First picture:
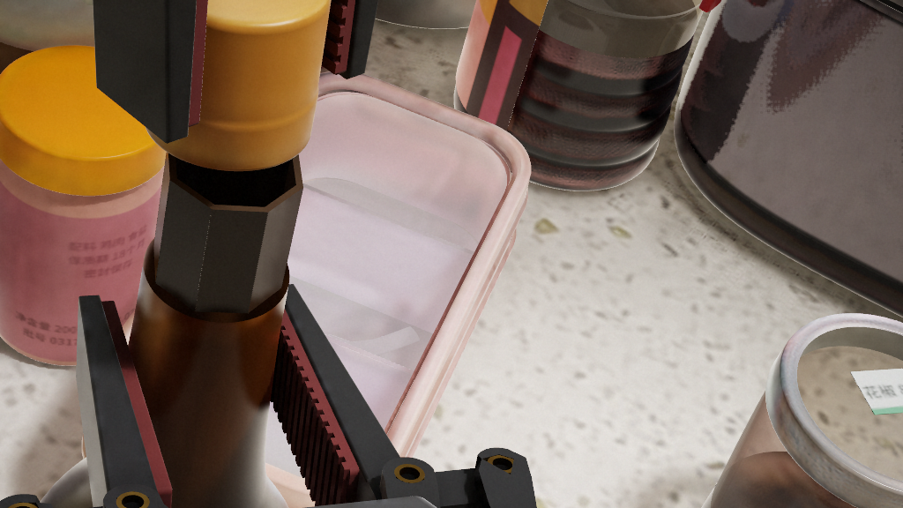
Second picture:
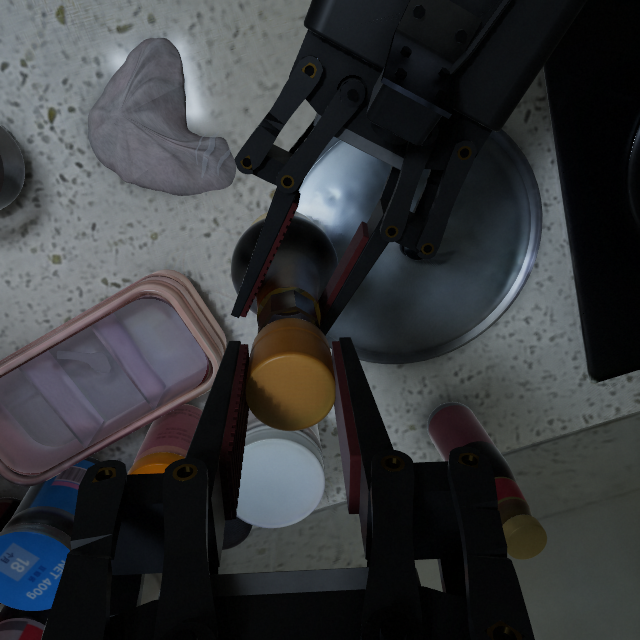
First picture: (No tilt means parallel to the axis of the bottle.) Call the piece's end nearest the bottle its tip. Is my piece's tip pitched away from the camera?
No.
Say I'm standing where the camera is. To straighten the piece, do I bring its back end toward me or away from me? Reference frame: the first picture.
Toward
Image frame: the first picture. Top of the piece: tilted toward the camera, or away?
Away
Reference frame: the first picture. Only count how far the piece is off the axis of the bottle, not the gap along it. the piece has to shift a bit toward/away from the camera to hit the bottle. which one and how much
toward, 3 mm
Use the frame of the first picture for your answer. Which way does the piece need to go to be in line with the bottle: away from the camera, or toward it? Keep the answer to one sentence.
It needs to go toward the camera.
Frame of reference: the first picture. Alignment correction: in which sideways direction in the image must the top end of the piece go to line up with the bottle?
Right
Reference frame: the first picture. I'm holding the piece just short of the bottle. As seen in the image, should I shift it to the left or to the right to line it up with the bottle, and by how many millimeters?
To the right, 3 mm
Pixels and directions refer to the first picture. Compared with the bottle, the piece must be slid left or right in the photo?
Right
